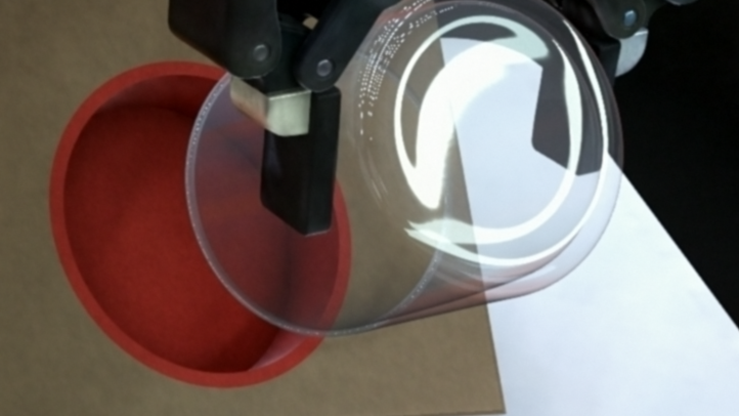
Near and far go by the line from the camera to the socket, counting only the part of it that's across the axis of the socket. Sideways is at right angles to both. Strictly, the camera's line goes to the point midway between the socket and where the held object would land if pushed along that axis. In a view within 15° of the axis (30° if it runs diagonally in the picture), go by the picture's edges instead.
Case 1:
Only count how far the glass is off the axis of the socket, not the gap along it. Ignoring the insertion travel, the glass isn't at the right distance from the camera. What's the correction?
Bring it closer to the camera.
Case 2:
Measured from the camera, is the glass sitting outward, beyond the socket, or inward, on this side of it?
Outward
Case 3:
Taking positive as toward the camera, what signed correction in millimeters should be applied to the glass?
+31 mm
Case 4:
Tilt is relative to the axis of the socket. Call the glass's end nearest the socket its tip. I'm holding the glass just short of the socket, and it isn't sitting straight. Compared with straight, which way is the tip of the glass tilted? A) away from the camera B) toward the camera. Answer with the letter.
A
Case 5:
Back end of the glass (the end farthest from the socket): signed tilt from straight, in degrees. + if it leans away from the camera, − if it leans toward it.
-8°
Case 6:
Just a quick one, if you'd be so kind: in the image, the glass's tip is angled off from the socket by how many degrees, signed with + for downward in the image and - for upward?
-7°
